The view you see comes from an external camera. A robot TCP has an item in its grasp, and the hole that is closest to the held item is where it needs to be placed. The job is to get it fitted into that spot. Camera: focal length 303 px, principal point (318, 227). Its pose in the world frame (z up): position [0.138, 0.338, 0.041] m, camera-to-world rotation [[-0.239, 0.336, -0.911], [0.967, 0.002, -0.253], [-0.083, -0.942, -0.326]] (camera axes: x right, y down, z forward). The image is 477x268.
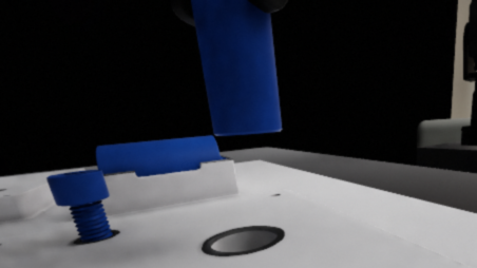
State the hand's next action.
Shift the item 5.2 mm left and 2.0 mm towards the camera. Then push it straight in.

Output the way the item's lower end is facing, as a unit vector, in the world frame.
[0.00, -0.02, -1.00]

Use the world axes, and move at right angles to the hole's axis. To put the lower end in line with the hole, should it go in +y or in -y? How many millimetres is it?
3.7 mm -y

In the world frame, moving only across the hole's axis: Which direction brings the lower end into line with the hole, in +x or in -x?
+x

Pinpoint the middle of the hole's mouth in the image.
(244, 238)

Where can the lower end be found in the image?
(248, 133)

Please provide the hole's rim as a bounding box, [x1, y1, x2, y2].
[210, 227, 277, 252]

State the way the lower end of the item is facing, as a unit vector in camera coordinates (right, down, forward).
[0.07, 0.94, 0.33]

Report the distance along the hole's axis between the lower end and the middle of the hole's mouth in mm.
25.9 mm

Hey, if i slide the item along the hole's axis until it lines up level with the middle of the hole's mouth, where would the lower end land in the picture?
(264, 233)

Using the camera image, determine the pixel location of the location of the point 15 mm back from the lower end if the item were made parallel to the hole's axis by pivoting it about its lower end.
(238, 64)
